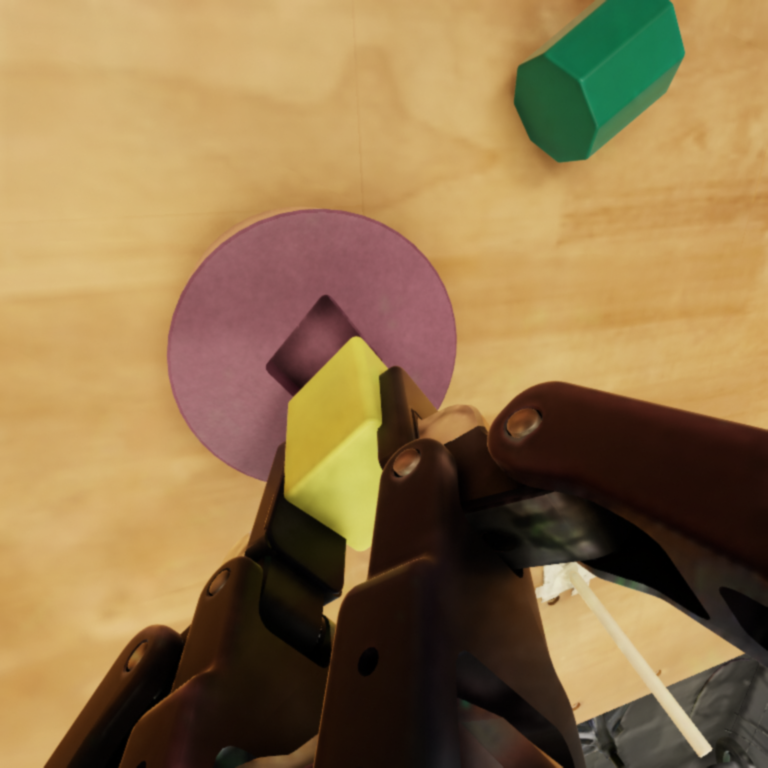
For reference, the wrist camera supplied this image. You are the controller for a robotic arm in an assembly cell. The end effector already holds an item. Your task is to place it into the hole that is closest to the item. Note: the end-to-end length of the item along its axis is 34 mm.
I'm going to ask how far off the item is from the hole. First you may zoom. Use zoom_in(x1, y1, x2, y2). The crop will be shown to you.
zoom_in(190, 200, 550, 560)
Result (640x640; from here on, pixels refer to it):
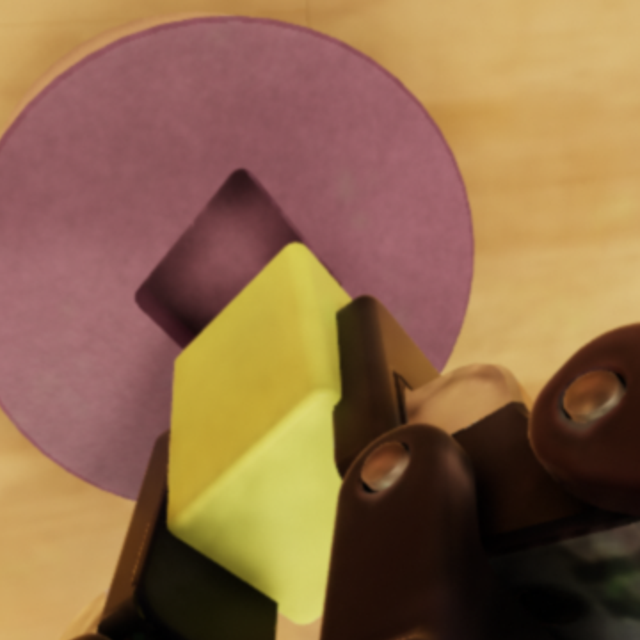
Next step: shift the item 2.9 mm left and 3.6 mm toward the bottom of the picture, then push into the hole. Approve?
No. That move goes the wrong way. Tilt the item's tail end 10° right and 12° toward the top of the picture, pivoting on its leading end. Shift the item 2.9 mm left and 3.6 mm toward the top of the picture. Then guide it straight in.
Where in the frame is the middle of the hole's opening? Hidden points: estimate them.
[242, 291]
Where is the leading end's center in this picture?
[290, 357]
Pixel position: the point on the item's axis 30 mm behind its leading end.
[307, 498]
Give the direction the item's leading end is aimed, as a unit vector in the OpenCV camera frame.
[-0.13, -0.56, 0.82]
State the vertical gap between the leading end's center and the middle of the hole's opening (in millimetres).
22.7 mm
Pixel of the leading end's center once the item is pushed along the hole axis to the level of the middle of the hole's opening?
[259, 308]
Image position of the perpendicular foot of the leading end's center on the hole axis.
[271, 338]
